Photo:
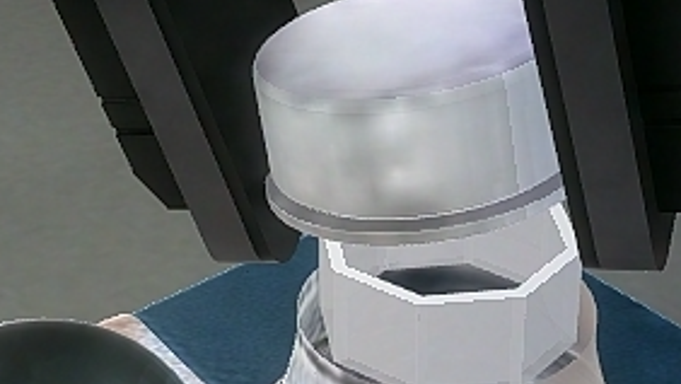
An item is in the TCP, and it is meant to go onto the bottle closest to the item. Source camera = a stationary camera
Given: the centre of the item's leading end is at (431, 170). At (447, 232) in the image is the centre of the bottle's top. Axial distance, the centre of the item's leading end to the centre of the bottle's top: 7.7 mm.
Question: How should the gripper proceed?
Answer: Swing the item's top 8 degrees right and 5 degrees closer to the camera, pivoting on its leading end. Move the item 2 mm right and 1 mm farther from the camera. Then slide it straight on.

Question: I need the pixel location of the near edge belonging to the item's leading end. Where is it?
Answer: (426, 245)

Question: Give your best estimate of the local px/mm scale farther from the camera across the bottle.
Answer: 5.4

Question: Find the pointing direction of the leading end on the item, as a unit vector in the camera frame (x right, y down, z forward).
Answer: [0.19, 0.88, 0.44]

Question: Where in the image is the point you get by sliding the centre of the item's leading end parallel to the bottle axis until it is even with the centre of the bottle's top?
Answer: (430, 239)
